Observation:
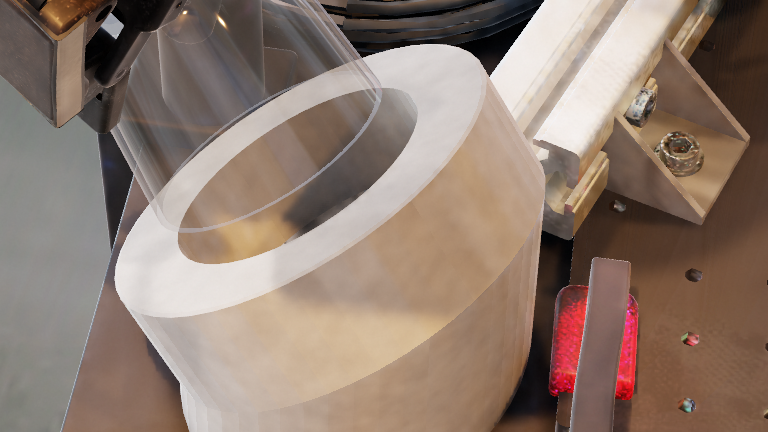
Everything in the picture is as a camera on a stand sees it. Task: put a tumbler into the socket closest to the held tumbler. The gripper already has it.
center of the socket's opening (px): x=296, y=173
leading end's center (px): x=268, y=149
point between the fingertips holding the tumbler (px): x=167, y=40
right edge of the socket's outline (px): x=412, y=97
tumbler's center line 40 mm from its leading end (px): x=198, y=41
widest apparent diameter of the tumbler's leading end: 260 px
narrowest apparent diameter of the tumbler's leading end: 94 px
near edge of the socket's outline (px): x=327, y=220
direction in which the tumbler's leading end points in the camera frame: [0.49, 0.77, 0.40]

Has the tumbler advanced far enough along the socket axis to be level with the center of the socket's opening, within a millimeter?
no
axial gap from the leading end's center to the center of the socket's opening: 4 mm
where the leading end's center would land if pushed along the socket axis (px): x=274, y=159
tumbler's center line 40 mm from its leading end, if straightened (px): x=197, y=41

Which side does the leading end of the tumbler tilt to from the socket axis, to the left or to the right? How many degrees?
0 degrees

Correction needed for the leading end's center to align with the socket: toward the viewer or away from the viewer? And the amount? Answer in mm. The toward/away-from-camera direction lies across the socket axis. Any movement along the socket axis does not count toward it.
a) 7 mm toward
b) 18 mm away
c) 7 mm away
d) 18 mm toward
d
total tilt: 1 degree
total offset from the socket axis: 18 mm
